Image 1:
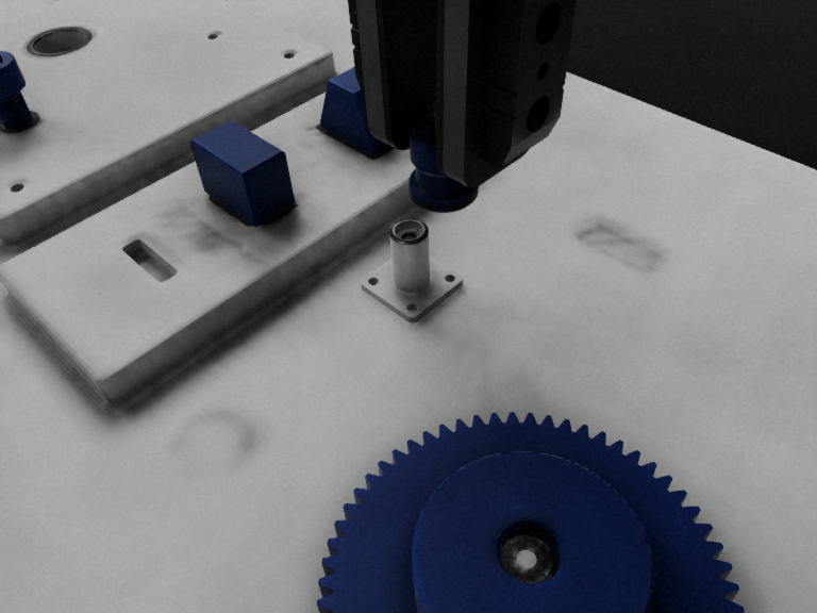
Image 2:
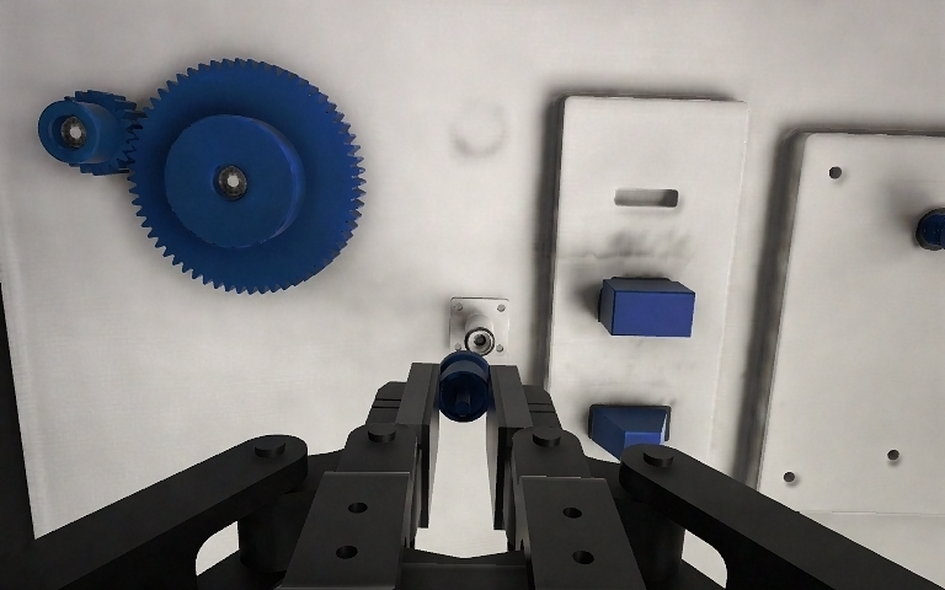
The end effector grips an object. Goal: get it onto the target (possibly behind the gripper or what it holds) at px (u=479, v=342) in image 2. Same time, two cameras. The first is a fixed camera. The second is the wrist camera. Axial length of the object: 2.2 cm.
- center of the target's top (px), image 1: [408, 229]
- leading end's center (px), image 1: [443, 192]
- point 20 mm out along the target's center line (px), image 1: [404, 150]
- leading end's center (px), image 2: [464, 375]
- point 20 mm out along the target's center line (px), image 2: [480, 366]
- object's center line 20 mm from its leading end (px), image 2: [462, 406]
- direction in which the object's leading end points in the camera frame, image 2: [0.00, -0.23, 0.97]
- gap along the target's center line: 8.1 mm
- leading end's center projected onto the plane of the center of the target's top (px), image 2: [464, 365]
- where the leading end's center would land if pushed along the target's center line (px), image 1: [443, 222]
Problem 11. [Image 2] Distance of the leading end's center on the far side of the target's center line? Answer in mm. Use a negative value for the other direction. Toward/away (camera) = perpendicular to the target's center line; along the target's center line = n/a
6.7
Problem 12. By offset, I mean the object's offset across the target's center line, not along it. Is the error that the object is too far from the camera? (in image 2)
Yes
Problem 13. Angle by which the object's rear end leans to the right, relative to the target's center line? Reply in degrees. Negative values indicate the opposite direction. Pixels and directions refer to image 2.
-0.1
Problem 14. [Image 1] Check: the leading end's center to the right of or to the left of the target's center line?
right
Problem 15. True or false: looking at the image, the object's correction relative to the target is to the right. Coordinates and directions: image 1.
False
